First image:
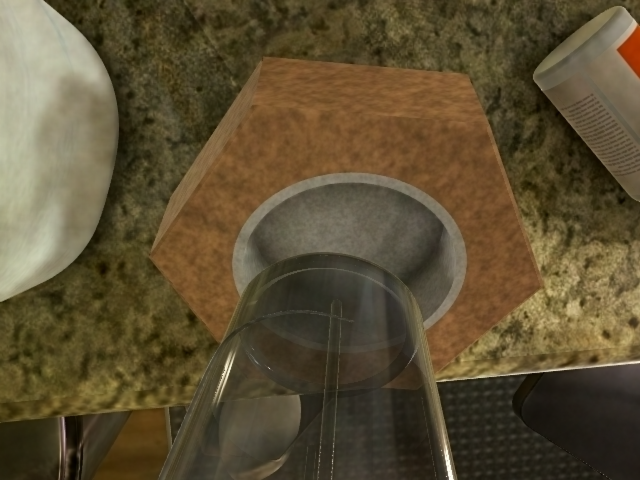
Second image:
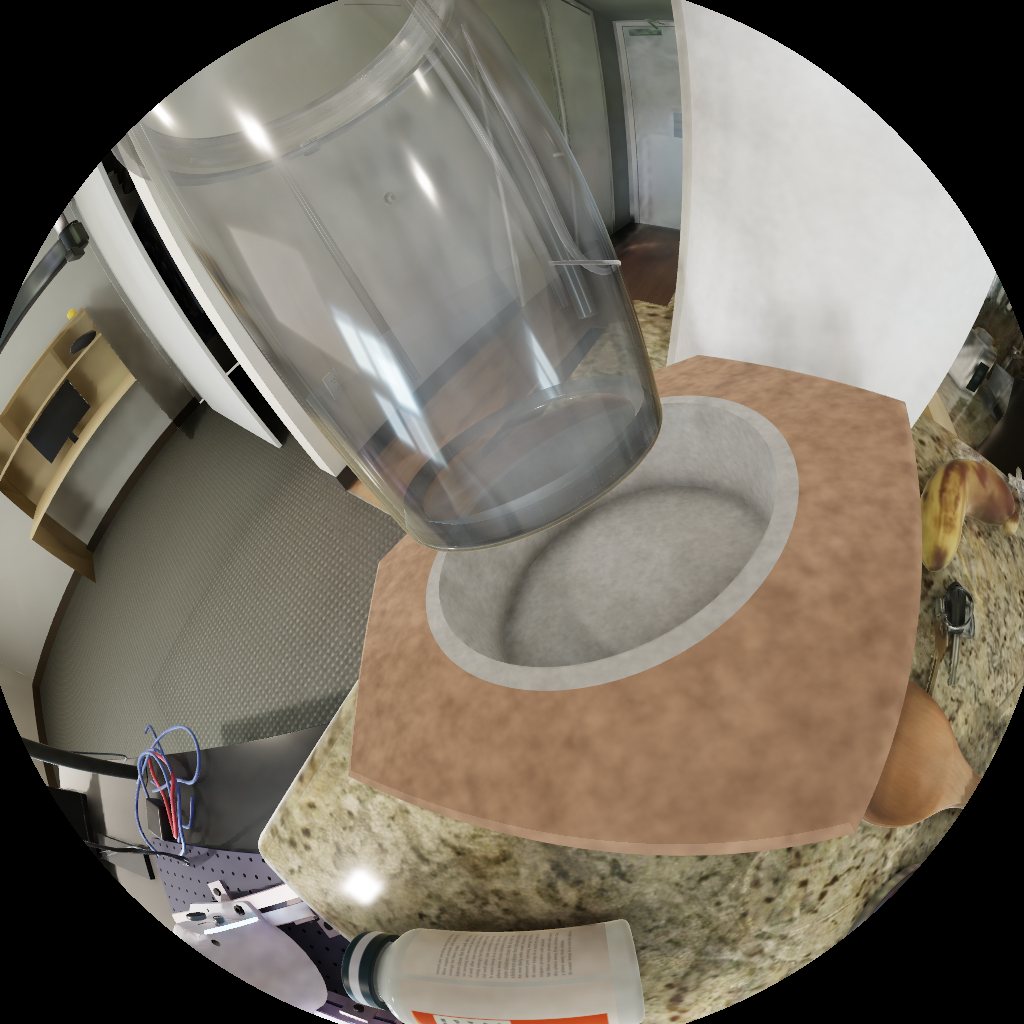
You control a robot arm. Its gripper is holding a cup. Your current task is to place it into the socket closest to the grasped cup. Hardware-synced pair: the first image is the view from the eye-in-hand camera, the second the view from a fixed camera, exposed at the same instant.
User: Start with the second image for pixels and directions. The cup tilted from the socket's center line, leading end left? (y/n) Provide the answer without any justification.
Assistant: Yes
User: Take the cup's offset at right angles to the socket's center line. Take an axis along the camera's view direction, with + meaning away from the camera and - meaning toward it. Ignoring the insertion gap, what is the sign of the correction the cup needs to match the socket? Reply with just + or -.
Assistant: -
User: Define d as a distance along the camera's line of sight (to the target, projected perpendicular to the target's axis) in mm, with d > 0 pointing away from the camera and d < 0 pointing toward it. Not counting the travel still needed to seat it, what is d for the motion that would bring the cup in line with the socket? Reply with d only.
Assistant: -20.4
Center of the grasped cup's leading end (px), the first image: [328, 323]
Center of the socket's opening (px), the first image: [348, 272]
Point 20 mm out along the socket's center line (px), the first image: [350, 309]
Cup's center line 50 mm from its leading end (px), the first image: [319, 428]
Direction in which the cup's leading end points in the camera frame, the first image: [0.07, -0.56, 0.82]
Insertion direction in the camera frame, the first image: [0.01, -0.61, 0.80]
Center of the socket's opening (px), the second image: [588, 498]
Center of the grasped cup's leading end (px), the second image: [529, 460]
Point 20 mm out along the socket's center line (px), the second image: [544, 422]
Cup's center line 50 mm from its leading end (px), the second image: [433, 284]
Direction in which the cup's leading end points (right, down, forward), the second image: [0.45, 0.76, 0.47]
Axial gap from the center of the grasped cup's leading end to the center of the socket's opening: 6.5 mm
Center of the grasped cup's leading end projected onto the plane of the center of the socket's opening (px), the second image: [541, 479]
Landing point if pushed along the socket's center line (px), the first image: [328, 311]
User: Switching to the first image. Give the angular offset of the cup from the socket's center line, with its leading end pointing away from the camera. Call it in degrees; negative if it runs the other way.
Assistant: 2.9
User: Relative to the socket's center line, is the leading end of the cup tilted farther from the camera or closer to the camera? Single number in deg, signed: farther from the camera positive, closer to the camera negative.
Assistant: 2.9
